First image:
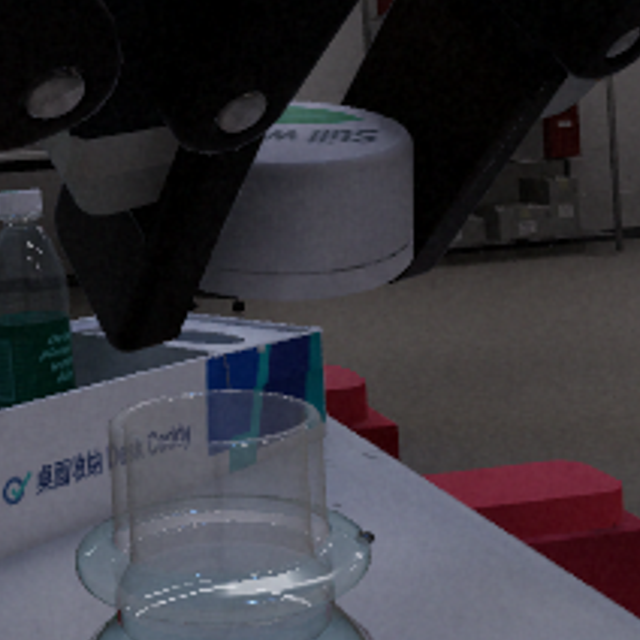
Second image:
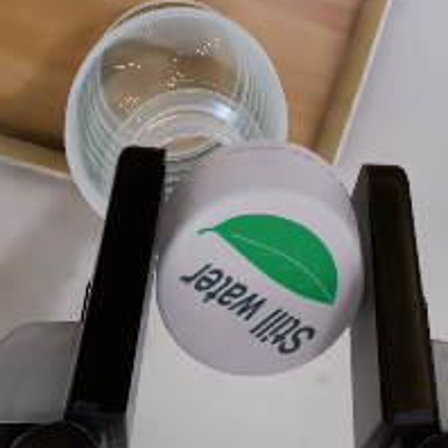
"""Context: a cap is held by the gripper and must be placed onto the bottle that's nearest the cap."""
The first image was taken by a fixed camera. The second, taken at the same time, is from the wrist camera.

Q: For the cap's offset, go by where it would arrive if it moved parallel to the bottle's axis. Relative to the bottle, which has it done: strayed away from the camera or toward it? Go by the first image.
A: away

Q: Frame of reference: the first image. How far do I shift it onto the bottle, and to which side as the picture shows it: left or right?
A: 8.8 mm to the left

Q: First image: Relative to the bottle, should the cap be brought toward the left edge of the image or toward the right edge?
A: It should be brought toward the left edge.

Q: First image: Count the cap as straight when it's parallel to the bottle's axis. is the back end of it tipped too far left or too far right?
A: right

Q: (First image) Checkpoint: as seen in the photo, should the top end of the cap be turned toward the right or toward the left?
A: left

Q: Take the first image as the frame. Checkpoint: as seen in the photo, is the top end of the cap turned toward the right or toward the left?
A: right

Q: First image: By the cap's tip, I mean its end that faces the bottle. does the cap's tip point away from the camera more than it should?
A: yes

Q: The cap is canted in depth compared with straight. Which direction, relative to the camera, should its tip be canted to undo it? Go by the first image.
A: Toward the camera

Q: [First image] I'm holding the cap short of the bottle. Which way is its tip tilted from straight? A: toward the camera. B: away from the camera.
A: B
